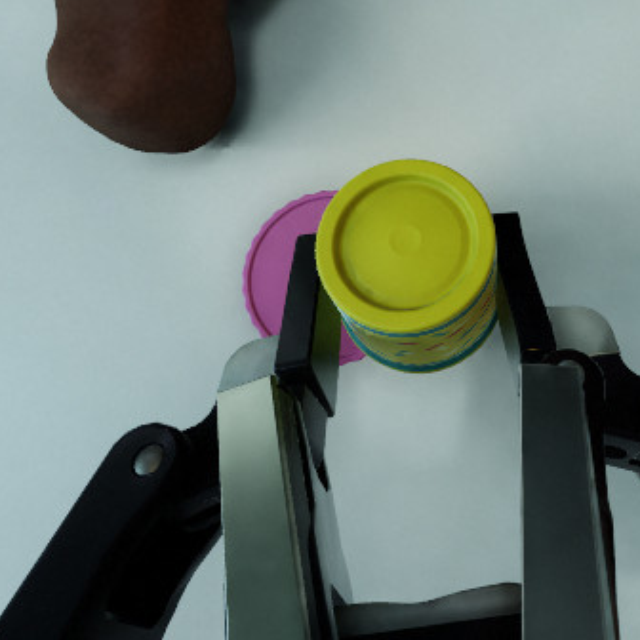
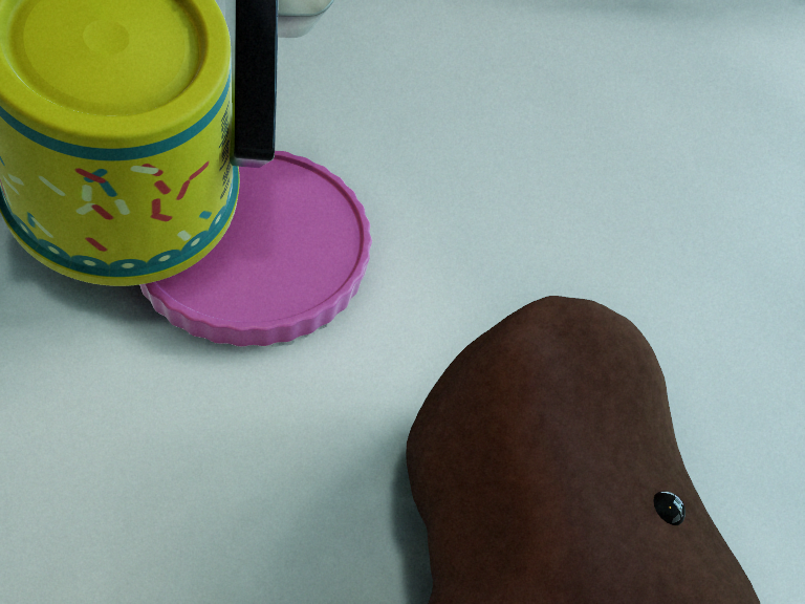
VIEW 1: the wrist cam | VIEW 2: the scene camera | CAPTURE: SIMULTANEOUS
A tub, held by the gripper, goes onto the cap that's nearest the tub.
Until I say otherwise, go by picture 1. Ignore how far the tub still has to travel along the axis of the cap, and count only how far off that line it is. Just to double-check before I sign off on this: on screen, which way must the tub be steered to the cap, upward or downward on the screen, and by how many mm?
Upward, 3.4 mm
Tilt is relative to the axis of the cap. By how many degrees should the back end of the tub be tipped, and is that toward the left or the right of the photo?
7°, toward the right.
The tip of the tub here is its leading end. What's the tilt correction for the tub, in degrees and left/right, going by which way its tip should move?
7° left
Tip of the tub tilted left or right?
Right
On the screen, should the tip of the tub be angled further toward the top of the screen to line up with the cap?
Yes
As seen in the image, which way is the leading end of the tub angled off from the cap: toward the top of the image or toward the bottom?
bottom
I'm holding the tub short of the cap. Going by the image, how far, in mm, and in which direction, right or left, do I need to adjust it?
26.9 mm, left
